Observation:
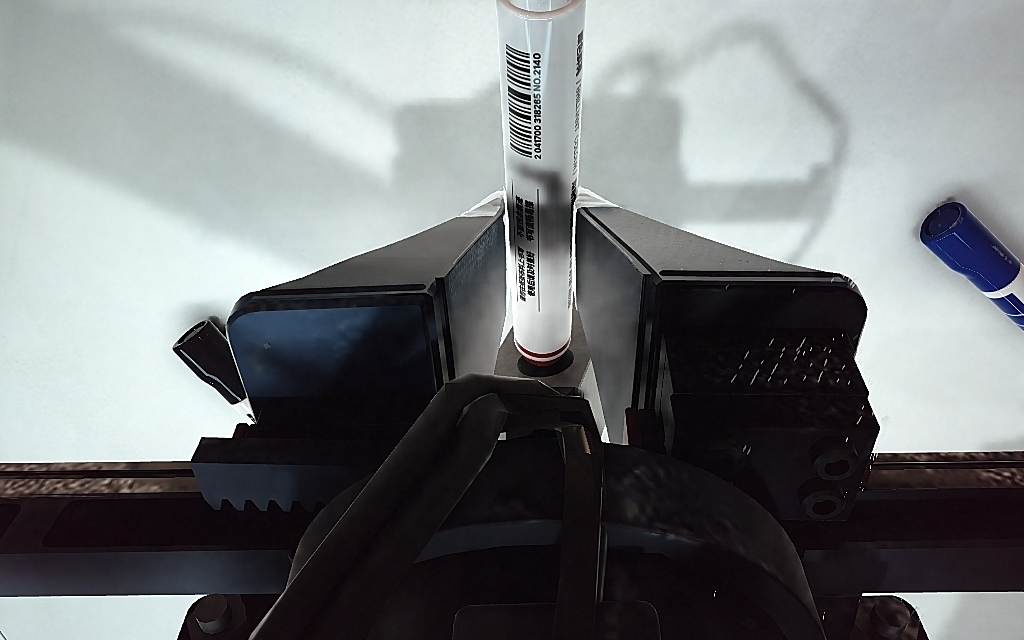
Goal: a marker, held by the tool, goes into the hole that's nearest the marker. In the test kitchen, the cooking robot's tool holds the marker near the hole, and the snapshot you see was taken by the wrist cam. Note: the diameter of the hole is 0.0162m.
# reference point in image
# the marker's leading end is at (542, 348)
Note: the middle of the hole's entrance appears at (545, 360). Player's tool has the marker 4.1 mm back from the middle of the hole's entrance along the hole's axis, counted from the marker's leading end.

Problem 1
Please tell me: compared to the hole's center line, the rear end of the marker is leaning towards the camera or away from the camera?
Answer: towards
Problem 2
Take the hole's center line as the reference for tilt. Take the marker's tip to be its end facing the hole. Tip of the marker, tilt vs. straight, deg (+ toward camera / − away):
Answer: -28°
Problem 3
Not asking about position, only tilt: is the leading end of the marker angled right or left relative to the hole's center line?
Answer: left
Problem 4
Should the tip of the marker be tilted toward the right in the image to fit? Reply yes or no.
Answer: yes
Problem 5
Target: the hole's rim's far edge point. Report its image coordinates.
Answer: (542, 346)
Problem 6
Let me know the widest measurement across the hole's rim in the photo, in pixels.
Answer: 57
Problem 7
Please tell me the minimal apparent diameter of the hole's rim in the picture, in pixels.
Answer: 31
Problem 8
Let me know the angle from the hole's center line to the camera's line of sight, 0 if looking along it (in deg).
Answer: 58
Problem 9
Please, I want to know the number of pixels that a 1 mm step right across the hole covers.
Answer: 3.5
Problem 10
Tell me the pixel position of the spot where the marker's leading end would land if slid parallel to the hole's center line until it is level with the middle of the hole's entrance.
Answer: (544, 361)
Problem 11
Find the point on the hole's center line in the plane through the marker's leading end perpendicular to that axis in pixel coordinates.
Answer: (543, 348)
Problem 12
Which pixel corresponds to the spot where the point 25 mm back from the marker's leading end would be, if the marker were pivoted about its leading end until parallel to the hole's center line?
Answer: (527, 269)
